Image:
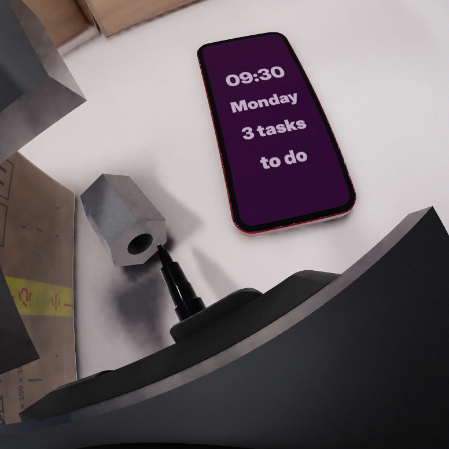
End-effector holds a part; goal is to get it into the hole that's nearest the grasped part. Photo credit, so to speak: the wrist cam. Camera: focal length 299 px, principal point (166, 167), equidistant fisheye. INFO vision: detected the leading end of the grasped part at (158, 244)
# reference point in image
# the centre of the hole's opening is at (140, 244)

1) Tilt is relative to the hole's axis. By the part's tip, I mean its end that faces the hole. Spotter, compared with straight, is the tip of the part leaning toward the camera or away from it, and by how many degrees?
Toward the camera, 2.2°
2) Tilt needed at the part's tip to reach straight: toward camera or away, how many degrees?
Away, 2.2°
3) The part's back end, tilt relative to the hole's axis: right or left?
Left
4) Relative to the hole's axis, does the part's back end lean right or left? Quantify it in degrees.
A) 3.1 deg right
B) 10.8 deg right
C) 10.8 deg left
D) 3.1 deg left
C
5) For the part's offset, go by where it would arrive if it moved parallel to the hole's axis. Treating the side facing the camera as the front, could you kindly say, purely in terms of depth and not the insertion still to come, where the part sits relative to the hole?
Behind it
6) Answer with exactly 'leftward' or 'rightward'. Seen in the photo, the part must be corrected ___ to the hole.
leftward
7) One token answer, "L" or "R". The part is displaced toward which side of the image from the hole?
R
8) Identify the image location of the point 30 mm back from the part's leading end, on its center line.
(182, 292)
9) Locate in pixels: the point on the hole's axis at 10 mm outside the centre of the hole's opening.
(150, 257)
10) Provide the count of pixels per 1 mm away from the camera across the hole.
1.1
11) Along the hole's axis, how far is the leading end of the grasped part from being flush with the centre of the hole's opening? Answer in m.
0.0029 m
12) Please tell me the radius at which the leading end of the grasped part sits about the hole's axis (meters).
0.0094 m
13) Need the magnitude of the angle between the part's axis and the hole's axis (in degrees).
11.0 deg
